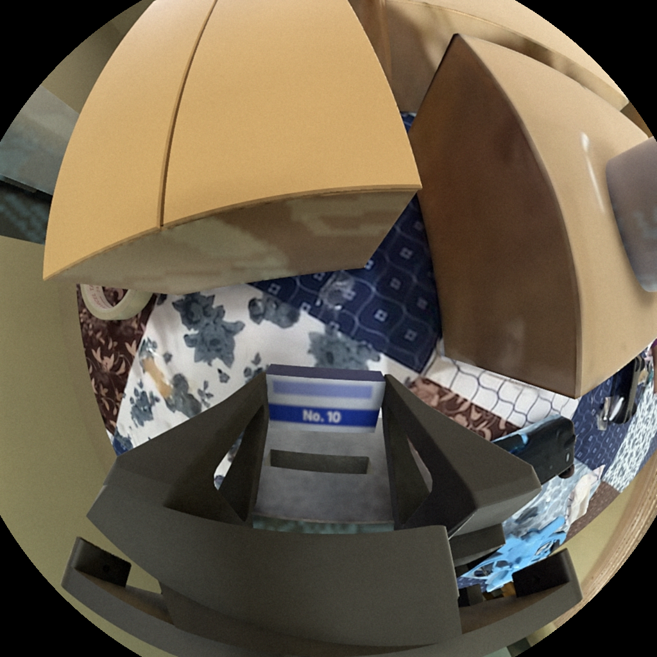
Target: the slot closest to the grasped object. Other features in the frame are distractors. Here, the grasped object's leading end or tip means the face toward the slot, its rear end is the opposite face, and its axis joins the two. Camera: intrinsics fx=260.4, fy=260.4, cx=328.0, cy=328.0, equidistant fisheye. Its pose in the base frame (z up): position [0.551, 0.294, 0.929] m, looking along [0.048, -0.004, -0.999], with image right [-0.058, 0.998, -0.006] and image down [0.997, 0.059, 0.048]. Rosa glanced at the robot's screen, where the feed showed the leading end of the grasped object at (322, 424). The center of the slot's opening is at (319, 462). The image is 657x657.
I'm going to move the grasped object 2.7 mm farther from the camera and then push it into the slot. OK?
Not yet. Tilt the grasped object's rear end 11° farther from the camera, pivoting on its leading end. Then make that move, and slide it straight in.

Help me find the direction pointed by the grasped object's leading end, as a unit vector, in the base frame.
[0.98, -0.01, -0.19]

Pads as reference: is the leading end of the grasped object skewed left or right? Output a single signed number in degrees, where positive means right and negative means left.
-3

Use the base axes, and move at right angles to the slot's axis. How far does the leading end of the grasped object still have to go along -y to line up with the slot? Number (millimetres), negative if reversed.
+0.3

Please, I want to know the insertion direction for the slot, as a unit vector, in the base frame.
[1.00, -0.02, 0.00]
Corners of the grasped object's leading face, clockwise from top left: (274, 413), (370, 418), (374, 433), (270, 428)
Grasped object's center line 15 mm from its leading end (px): (324, 397)
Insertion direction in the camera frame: [-0.08, 1.00, 0.05]
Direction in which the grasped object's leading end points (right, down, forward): [-0.07, 0.97, 0.24]
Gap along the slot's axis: 23.9 mm
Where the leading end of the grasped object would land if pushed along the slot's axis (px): (319, 465)
